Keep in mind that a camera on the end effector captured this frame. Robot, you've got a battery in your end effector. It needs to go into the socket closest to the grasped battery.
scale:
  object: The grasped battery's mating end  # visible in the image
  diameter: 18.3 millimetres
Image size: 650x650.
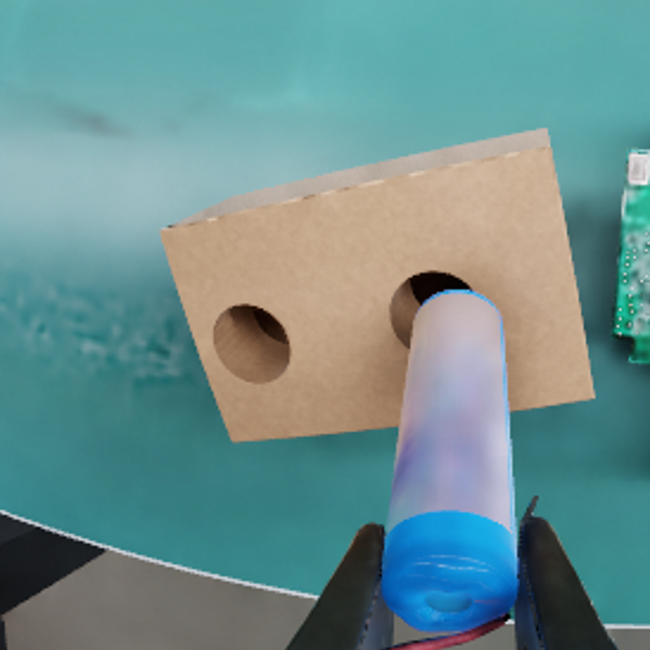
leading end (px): (458, 325)
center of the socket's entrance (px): (435, 316)
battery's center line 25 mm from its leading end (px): (455, 404)
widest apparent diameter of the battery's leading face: 88 px
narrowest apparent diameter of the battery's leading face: 73 px
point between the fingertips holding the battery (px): (454, 545)
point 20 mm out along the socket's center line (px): (419, 355)
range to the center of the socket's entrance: 13.9 cm
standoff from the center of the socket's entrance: 3.3 mm
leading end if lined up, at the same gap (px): (433, 322)
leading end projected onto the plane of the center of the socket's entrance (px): (460, 319)
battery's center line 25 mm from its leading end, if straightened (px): (441, 379)

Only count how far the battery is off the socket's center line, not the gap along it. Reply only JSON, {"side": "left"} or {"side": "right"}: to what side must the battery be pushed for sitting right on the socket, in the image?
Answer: {"side": "left"}

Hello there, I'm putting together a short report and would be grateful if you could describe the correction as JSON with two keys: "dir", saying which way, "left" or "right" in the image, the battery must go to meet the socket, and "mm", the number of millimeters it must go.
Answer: {"dir": "left", "mm": 5.1}

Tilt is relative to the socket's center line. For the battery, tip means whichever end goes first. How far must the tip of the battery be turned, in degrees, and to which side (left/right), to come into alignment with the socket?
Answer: 9 degrees, right

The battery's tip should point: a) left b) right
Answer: b

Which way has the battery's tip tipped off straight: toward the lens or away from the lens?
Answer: Toward the lens, by 10°.
